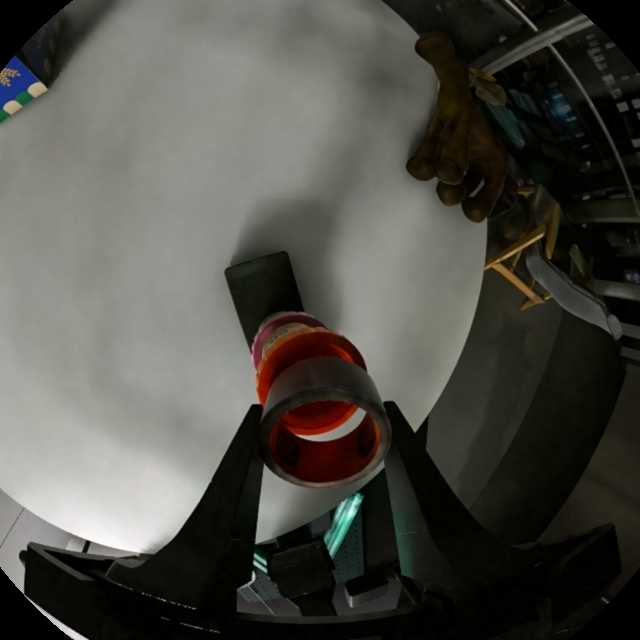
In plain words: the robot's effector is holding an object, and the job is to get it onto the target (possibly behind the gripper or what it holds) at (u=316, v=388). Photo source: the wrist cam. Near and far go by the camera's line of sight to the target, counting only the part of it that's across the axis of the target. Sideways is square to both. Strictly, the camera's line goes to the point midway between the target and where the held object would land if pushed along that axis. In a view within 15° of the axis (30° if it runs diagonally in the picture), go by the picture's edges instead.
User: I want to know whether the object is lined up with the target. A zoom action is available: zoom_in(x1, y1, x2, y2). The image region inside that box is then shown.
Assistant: zoom_in(200, 310, 410, 520)
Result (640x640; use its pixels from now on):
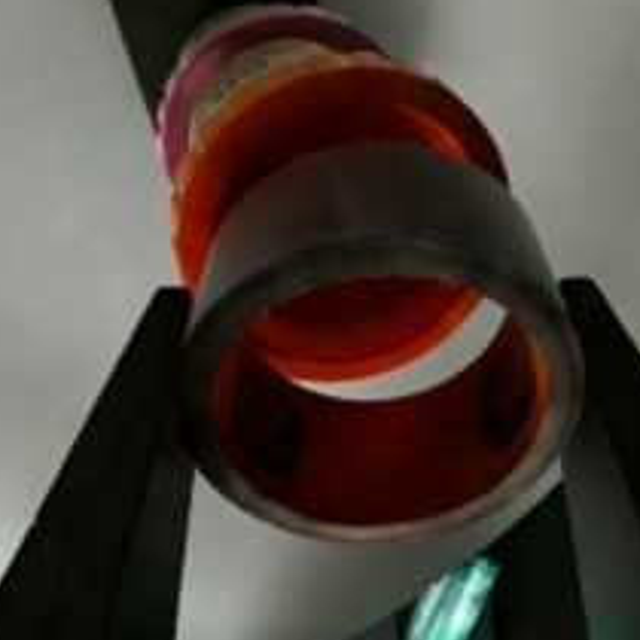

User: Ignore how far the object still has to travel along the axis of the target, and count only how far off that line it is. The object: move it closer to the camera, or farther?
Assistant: Closer

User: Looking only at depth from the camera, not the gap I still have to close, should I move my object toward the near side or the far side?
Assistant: Toward the near side.

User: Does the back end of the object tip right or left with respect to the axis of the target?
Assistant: left
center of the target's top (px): (354, 240)
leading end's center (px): (374, 294)
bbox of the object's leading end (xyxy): [204, 139, 542, 420]
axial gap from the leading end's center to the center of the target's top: 7.3 mm
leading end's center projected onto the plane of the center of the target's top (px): (360, 271)
